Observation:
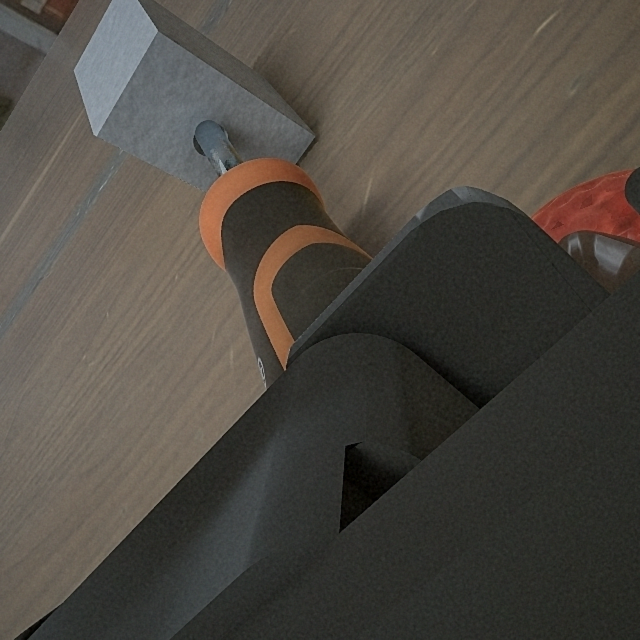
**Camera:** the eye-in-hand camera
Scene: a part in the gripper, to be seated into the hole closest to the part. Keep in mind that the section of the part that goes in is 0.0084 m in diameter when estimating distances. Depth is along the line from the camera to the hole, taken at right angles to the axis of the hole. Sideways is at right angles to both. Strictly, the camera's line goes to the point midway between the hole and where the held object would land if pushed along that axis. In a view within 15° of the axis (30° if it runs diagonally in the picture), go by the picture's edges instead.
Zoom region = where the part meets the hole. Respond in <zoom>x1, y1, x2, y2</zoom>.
<zoom>140, 70, 250, 180</zoom>
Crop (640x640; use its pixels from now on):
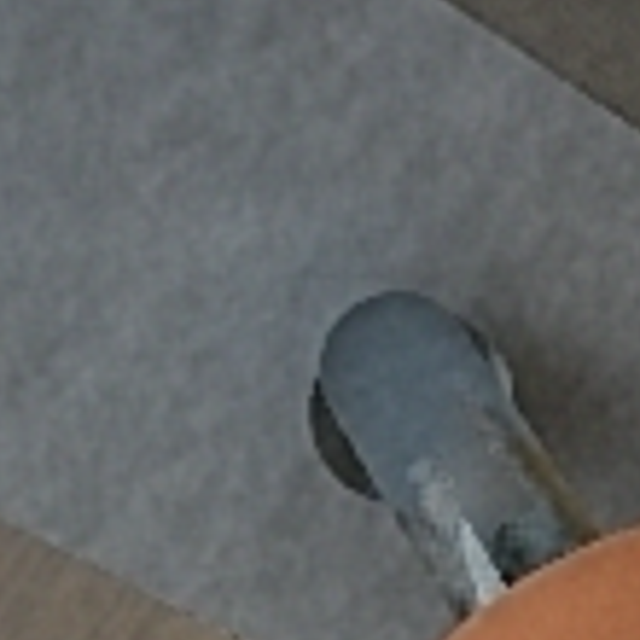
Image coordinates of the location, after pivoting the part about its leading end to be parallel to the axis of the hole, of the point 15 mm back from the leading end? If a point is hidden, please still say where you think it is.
(467, 483)
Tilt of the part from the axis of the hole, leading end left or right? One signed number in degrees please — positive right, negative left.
0
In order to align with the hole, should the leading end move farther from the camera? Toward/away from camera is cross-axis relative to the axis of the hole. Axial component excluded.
Yes
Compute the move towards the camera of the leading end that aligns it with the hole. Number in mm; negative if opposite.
-3.5
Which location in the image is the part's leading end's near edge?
(355, 301)
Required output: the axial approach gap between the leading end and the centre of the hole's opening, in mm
1.4
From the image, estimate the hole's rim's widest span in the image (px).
207
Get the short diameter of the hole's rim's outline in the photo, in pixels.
192
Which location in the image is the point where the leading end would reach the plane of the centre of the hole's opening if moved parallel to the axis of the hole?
(387, 353)
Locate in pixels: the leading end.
(393, 363)
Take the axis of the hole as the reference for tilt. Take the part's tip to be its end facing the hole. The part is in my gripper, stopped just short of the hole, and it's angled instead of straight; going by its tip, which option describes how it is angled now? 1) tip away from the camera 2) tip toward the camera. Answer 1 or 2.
2
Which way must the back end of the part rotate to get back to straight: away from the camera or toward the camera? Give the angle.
Toward the camera, 2°
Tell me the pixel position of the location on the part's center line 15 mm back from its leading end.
(472, 489)
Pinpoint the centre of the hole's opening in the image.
(412, 408)
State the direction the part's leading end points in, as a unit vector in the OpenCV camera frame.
[-0.39, -0.63, 0.68]
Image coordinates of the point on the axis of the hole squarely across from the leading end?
(418, 419)
